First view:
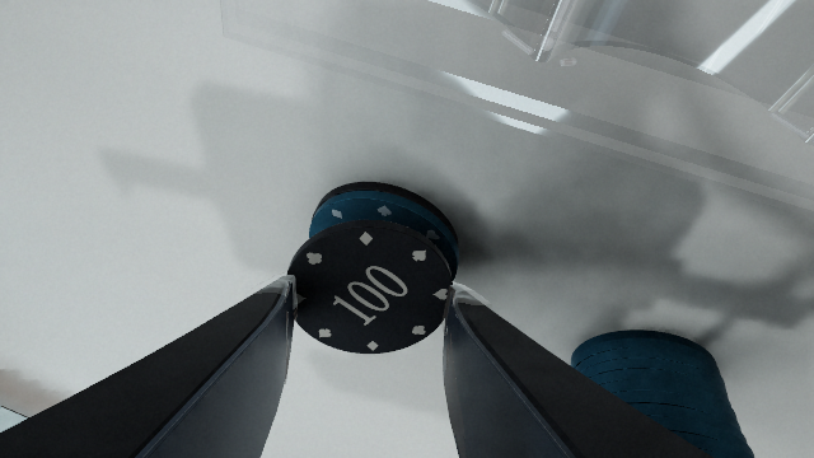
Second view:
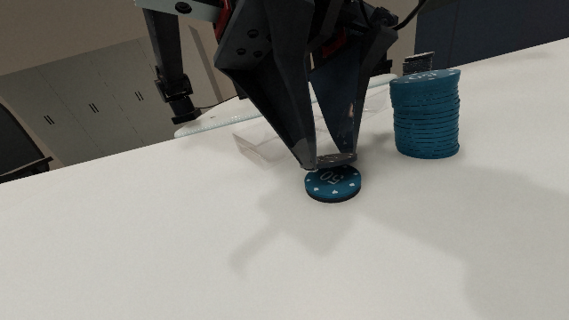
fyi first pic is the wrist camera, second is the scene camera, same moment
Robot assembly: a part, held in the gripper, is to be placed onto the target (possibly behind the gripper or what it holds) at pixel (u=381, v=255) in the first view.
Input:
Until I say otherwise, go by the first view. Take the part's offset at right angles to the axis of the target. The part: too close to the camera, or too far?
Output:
Too close
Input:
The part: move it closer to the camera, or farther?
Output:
Farther
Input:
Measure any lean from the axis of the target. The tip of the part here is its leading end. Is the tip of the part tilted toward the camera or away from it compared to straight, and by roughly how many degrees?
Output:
Away from the camera, 17°
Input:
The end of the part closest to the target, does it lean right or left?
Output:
It leans left.
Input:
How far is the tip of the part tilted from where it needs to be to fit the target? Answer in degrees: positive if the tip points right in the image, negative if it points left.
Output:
-11°
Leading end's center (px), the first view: [369, 288]
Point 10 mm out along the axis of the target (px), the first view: [370, 286]
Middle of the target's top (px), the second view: [331, 177]
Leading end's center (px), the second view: [327, 162]
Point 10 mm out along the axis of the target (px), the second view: [329, 164]
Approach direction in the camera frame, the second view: [0.23, 0.87, 0.44]
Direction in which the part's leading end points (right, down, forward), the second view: [0.18, 0.98, 0.11]
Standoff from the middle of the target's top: 11.4 mm
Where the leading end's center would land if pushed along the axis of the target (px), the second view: [329, 176]
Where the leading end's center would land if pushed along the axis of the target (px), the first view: [382, 251]
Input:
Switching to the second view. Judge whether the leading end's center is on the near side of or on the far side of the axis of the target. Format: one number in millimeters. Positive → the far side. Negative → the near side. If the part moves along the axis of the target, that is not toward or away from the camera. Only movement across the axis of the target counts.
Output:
1.2
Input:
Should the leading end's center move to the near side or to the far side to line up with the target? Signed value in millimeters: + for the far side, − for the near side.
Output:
-1.2
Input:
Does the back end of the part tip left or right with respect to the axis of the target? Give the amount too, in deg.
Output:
1° left
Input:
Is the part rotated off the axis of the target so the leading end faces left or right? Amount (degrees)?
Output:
1° right
